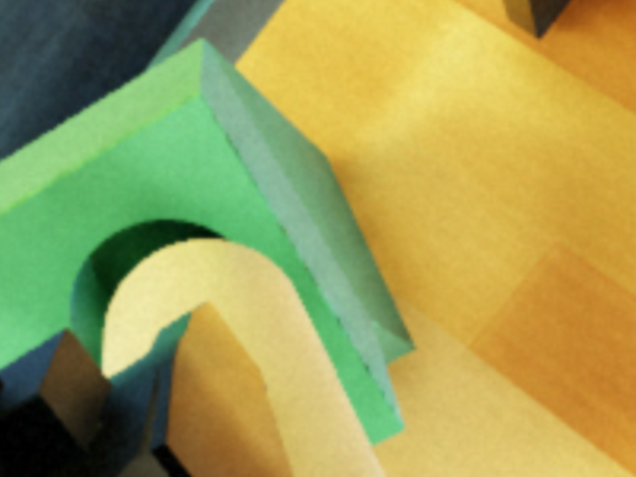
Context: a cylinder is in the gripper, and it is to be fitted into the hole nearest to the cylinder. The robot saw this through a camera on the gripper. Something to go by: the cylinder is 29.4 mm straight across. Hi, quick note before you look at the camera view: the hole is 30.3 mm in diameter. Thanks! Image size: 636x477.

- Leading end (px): (205, 337)
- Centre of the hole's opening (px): (167, 313)
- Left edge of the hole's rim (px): (69, 307)
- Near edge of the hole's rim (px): (172, 219)
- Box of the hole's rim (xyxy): [69, 219, 266, 402]
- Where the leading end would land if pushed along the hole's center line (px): (206, 308)

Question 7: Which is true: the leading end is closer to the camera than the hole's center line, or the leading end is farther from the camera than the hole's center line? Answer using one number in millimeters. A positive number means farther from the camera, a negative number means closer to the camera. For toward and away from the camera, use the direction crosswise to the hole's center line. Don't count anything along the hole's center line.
-1

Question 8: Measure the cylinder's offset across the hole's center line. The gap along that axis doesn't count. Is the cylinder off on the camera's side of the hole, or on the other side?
the camera's side

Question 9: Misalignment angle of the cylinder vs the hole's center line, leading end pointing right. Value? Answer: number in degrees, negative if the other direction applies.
-4

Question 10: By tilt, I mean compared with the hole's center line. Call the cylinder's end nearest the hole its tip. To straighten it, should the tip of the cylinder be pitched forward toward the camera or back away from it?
The tip should be pitched forward toward the camera.

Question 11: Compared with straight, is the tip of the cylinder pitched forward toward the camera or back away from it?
The tip is pitched back away from the camera.
